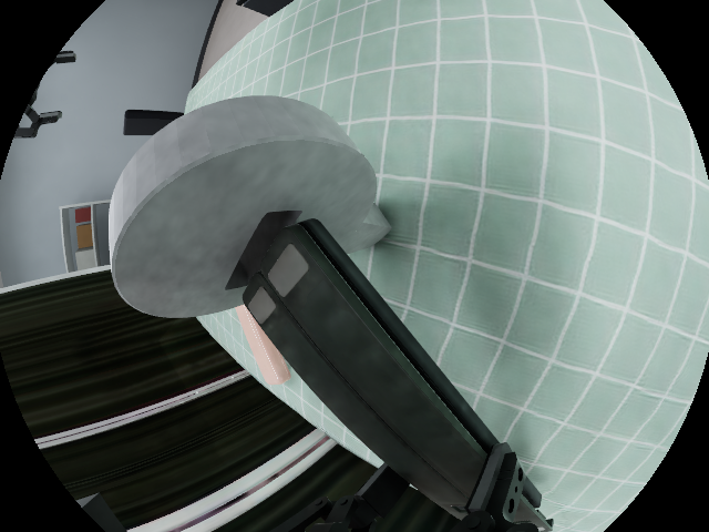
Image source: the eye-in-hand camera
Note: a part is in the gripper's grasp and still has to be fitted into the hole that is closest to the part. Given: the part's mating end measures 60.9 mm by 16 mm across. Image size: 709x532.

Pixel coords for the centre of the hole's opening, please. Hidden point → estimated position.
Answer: (256, 256)
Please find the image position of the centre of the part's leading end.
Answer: (269, 261)
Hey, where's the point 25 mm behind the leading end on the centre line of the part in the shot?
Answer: (303, 307)
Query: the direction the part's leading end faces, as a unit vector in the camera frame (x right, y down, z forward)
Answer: [-0.62, -0.78, 0.07]
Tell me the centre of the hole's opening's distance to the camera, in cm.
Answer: 11.8 cm
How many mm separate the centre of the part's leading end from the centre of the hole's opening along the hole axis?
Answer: 7 mm
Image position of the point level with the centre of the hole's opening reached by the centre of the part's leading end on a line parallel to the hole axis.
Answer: (264, 249)
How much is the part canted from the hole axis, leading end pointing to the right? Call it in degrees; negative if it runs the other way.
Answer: -10
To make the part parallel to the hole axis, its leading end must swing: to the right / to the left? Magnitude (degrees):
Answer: Right, 10 degrees
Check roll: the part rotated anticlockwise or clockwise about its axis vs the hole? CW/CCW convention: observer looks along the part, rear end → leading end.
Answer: Anticlockwise
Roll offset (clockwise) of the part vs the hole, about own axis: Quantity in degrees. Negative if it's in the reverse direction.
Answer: -2
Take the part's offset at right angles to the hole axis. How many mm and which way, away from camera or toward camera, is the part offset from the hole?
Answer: 4 mm toward the camera.
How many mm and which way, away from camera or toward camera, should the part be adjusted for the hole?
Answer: 4 mm away from the camera.
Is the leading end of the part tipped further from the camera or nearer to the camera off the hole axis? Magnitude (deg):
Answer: Nearer, 6 degrees
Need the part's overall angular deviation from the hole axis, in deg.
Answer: 12 degrees
